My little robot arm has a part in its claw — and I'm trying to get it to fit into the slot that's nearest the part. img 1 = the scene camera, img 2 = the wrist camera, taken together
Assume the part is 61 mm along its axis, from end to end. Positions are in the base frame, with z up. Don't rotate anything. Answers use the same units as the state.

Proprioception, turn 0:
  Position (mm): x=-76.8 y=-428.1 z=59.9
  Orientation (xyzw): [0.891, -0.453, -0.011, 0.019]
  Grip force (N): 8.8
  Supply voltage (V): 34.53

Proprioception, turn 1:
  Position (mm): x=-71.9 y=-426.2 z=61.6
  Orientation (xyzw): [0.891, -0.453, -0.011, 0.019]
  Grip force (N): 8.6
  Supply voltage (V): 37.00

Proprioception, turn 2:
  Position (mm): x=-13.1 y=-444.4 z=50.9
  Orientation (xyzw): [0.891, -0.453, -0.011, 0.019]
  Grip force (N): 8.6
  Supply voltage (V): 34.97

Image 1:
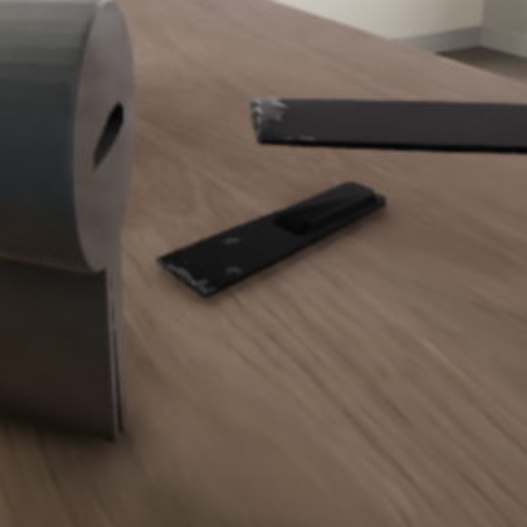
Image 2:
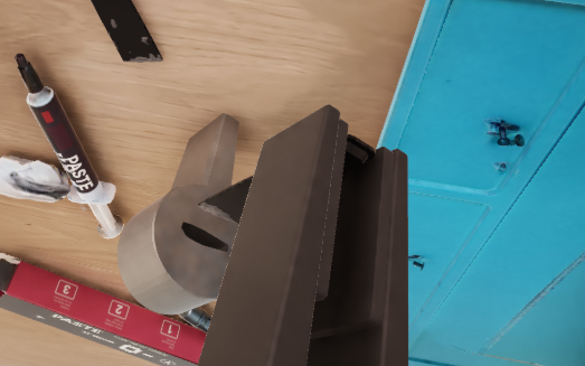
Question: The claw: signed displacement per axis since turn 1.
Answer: x=58.8 y=-18.2 z=-10.7
